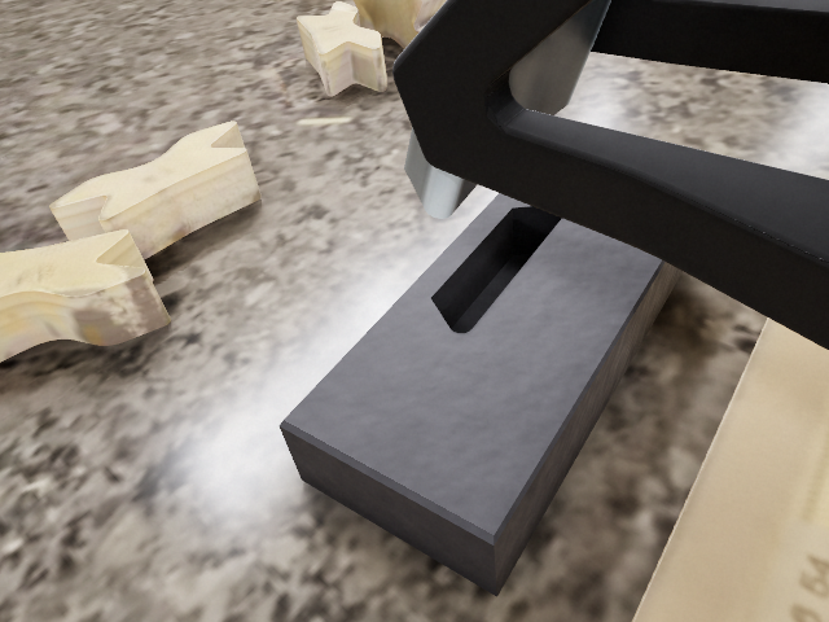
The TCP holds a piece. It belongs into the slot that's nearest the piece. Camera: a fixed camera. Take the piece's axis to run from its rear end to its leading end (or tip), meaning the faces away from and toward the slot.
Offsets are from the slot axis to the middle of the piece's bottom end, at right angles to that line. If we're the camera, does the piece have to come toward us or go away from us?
away from us
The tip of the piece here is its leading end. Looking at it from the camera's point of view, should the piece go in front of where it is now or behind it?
behind
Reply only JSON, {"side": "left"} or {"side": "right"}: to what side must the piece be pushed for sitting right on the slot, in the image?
{"side": "right"}
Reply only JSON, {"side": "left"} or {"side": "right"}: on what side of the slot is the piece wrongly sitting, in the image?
{"side": "left"}
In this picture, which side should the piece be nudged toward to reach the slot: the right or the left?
It should be nudged toward the right.
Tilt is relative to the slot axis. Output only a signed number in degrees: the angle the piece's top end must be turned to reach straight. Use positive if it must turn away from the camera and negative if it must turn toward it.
7.1
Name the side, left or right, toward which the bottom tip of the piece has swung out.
left
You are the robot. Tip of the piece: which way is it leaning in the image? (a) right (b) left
b
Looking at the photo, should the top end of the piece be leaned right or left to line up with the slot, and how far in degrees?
Left, 16.6°
